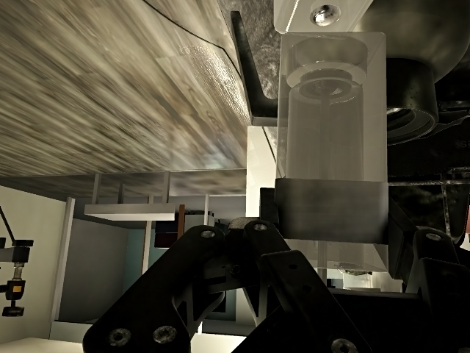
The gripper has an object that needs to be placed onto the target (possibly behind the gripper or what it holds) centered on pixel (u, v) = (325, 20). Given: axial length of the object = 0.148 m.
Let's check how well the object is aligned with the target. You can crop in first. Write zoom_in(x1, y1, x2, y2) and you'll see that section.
zoom_in(280, 0, 420, 140)
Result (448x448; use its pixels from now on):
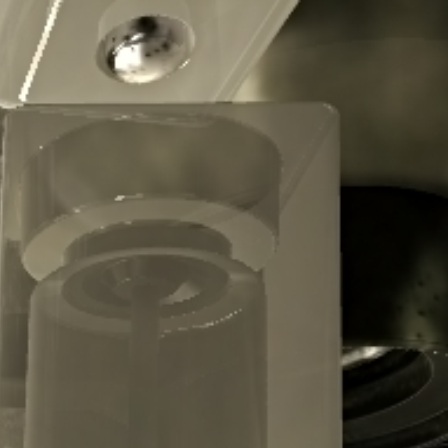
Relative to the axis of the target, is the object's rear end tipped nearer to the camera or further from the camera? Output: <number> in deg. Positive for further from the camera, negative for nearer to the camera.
5
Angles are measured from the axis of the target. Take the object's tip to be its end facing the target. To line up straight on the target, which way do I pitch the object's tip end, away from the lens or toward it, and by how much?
Away from the lens, 5°
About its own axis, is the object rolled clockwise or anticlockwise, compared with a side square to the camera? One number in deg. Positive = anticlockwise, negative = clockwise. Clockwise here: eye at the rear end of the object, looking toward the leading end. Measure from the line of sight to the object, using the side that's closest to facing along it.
-8
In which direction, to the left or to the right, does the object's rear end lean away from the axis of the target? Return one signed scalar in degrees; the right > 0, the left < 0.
-3
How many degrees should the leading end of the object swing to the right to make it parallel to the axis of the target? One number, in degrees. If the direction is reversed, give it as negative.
-3
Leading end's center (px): (146, 181)
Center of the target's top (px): (145, 65)
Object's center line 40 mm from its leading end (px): (142, 421)
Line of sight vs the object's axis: 63 degrees
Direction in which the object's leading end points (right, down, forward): [0.05, -0.99, 0.15]
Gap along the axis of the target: 22.2 mm
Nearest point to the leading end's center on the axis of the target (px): (150, 183)
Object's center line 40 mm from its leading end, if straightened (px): (156, 412)
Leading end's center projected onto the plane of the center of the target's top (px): (142, 63)
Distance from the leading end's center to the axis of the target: 0.9 mm
